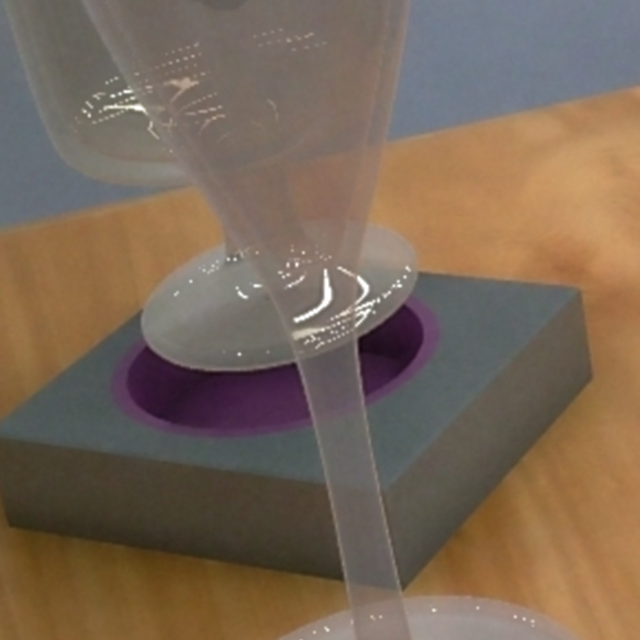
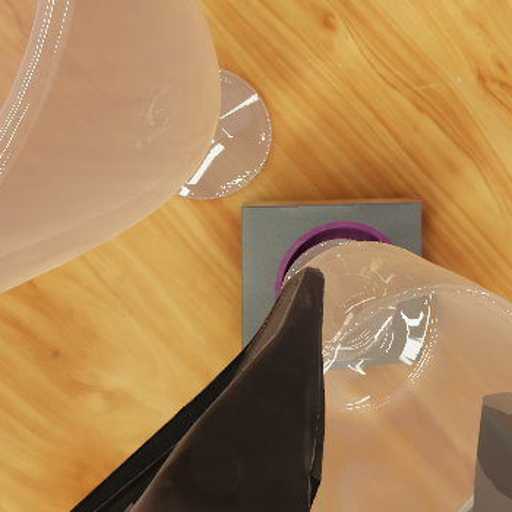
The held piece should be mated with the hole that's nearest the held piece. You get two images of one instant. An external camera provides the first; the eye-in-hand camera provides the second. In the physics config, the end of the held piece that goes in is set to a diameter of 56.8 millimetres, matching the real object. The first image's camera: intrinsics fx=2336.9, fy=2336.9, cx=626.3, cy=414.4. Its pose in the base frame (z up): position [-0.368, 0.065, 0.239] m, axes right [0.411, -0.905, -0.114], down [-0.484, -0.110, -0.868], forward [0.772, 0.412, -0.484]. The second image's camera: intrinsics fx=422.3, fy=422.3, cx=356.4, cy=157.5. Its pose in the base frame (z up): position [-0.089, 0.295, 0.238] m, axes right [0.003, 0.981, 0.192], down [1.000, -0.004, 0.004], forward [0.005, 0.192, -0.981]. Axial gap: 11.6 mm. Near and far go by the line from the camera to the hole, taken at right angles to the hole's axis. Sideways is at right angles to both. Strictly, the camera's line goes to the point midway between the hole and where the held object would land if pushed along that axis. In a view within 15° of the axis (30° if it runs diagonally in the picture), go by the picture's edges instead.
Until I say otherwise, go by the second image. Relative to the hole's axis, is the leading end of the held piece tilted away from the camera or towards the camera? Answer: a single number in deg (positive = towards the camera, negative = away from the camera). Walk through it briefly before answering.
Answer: Leading end at [339, 298]
50 mm back along its center line: [365, 335]
If it were straight, that would be at [359, 343]
The difference has a component of 4.1 px towards the camera
At about 2.64 px/mm, that's 4.1 / 2.64 = 1.6 mm
Its tail end leans asin(1.6 / 50) = 2° that way, so its leading end points away from the camera
Answer: -2
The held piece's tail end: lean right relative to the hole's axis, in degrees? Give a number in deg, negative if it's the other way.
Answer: +4
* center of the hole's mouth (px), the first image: [275, 354]
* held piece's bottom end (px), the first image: [282, 302]
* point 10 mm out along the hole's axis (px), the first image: [266, 310]
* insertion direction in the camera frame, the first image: [0.11, 0.87, 0.48]
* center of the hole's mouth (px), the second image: [342, 287]
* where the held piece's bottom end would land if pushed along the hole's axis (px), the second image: [335, 290]
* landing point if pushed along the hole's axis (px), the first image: [293, 353]
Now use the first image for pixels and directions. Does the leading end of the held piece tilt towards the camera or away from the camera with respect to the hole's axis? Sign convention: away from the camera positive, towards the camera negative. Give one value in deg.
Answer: +1
